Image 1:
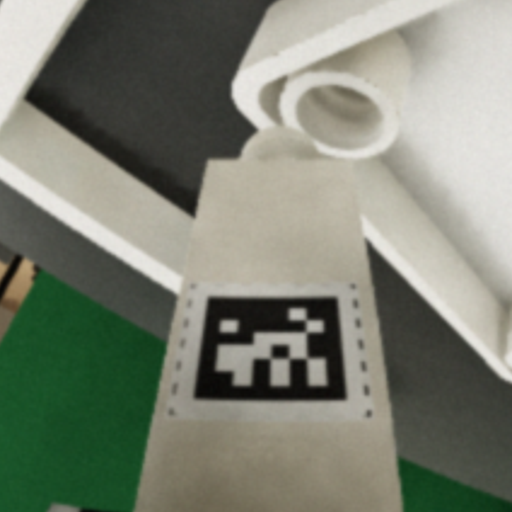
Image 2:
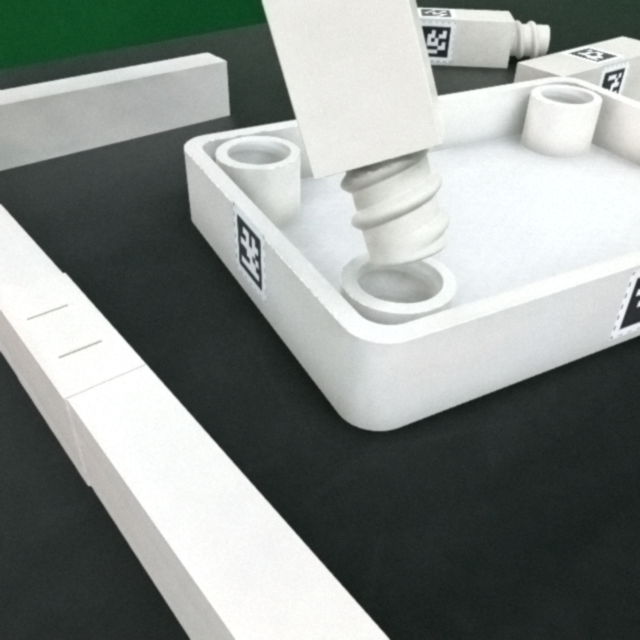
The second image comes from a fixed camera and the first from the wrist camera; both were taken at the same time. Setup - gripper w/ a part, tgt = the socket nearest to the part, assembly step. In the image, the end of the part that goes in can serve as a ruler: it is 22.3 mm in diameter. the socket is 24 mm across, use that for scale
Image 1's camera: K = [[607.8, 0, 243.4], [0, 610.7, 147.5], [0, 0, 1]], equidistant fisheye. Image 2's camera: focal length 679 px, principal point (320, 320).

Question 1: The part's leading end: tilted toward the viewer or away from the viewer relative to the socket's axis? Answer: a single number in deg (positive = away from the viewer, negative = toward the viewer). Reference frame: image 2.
-17

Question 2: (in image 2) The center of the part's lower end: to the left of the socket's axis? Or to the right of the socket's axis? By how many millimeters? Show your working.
Leading end at (409, 254), socket at (399, 278)
Gap along the axis ≈ 15.2 mm
Pushed straight in, it lands at (404, 303)
Its miss has a component of 7.0 px to the right
Scale that way ≈ 3.65 px/mm
Offset = 7.0 / 3.65 = 1.9 mm
Final answer: 1.9 mm right

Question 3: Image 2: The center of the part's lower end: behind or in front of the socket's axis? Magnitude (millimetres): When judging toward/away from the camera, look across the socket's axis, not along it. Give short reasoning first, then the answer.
Image 2: leading end at (409, 254), socket at (399, 278)
Image 1: leading end at (280, 159), socket at (339, 119)
Let g be the gap along the axis, d the offset away from image 2's camera, and s the offset to the right in image 2
s ≈ 1.9 mm
In image 2 it looks 6.3 mm out along the axis: 0.84 g + 0.54 d = 6.3
In image 1 it looks -11.4 mm across the axis (right is positive): 0.98 d + 0.18 s = -11.4
Solving: g = 15.2 mm, d = -12.0 mm
Final answer: 12.0 mm in front

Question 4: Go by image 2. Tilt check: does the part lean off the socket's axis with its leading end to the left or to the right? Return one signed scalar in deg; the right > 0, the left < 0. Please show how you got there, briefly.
Leading end at (409, 254)
50 mm back along its center line: (357, 53)
If it were straight, that would be at (432, 51)
The difference has a component of 77.8 px to the left
At about 4.5 px/mm, that's 77.8 / 4.5 = 17.3 mm
Its rear end leans asin(17.3 / 50) = 20° that way, so its leading end points to the right
Final answer: 20
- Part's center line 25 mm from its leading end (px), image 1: (279, 215)
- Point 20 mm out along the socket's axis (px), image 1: (321, 177)
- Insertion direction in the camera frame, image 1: [0.31, -0.74, 0.60]
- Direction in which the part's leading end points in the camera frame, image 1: [0.06, -0.48, 0.87]
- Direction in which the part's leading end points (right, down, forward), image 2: [0.28, 0.92, 0.28]
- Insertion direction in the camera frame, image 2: [-0.02, 0.80, 0.60]
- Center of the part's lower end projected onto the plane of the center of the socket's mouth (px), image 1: (295, 116)
